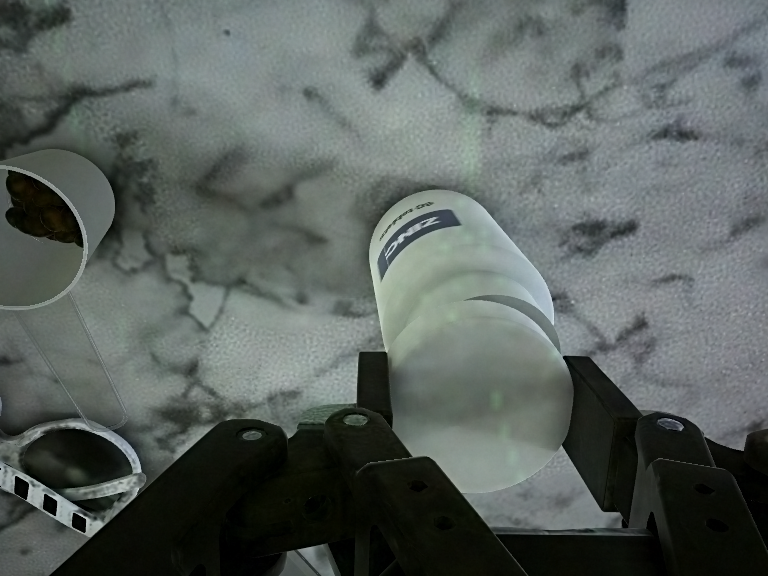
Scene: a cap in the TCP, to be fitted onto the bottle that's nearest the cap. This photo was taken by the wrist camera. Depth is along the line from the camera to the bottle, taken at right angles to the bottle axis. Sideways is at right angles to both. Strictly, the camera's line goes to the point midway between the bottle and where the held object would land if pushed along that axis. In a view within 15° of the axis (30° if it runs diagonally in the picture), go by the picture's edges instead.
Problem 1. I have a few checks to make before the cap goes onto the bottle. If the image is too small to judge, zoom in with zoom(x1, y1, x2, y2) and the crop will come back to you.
zoom(300, 190, 640, 530)
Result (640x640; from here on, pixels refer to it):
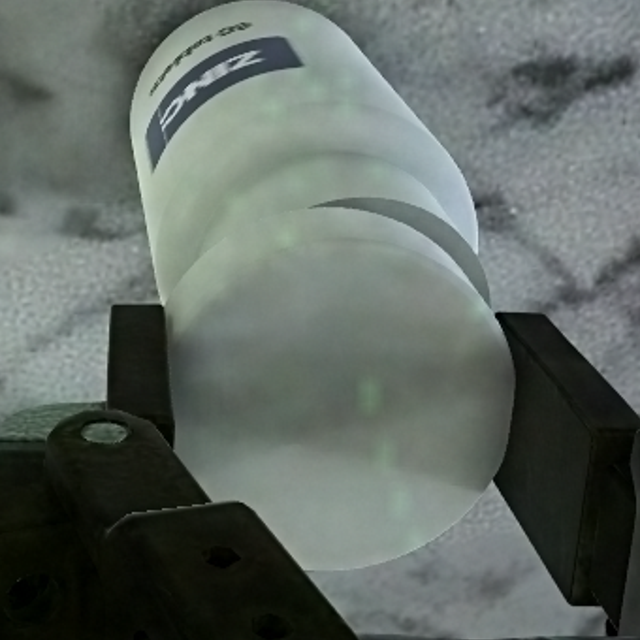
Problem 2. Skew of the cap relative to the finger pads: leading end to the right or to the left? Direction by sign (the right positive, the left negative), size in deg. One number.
0
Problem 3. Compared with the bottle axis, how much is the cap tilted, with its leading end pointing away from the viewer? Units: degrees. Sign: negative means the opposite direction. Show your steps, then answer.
If it were straight, the cap would be seen about 33° from end-on
It's seen about 26° from end-on
Its tail end leans 33 - 26 = 7° toward the viewer, so its leading end points away from the viewer
Answer: 7
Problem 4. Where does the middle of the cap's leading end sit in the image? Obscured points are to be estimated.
(319, 369)
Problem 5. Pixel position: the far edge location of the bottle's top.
(398, 437)
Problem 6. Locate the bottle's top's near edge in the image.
(301, 210)
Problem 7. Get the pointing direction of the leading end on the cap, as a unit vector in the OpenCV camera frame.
[-0.04, -0.28, 0.96]
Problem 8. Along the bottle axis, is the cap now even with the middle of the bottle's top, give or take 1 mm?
no
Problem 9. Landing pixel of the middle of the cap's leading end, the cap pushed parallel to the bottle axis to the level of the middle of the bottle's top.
(307, 340)
